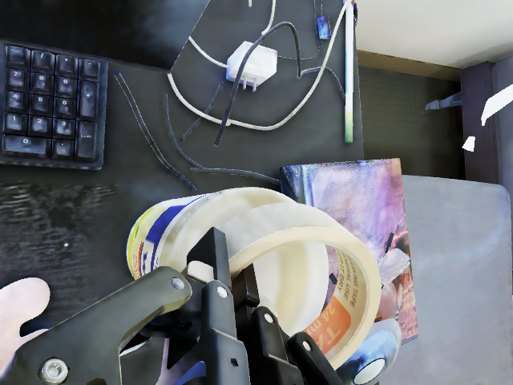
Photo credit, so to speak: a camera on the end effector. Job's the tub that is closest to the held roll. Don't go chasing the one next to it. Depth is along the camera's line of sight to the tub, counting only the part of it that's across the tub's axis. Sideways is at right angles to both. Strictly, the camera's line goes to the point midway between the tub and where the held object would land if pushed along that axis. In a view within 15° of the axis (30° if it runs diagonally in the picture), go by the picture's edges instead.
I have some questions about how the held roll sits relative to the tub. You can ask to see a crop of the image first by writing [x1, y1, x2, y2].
[150, 95, 440, 385]
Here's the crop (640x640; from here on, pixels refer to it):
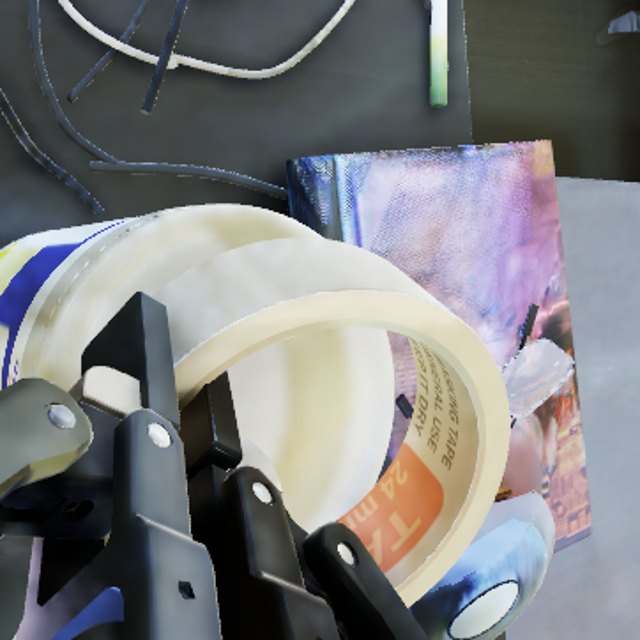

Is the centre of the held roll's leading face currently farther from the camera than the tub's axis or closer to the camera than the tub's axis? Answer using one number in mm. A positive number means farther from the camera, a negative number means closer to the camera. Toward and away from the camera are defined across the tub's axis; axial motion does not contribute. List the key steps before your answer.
Leading end at (272, 419), tub at (236, 402)
Gap along the axis ≈ 20.7 mm
Pushed straight on, it lands at (237, 406)
Its miss has a component of 2.3 px farther from the camera
Scale that way ≈ 3.3 px/mm
Offset = 2.3 / 3.3 = 0.7 mm
Answer: +0.7

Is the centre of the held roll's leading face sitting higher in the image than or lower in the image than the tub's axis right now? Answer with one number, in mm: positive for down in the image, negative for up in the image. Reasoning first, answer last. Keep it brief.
Leading end at (272, 419), tub at (236, 402)
Gap along the axis ≈ 20.7 mm
Pushed straight on, it lands at (237, 406)
Its miss has a component of 4.3 px down in the image
Scale that way ≈ 3.78 px/mm
Offset = 4.3 / 3.78 = 1.1 mm
Answer: +1.1

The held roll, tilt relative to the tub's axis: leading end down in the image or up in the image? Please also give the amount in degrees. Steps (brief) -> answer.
Leading end at (272, 419)
20 mm back along its center line: (302, 468)
If it were straight, that would be at (314, 435)
The difference has a component of 35.7 px down in the image
At about 4.56 px/mm, that's 35.7 / 4.56 = 7.8 mm
Its back end leans asin(7.8 / 20) = 23° that way, so its leading end points up in the image
Answer: 23° up
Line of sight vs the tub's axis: 27°
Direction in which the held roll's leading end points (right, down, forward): [-0.29, -0.32, 0.90]
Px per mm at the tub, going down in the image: 3.8
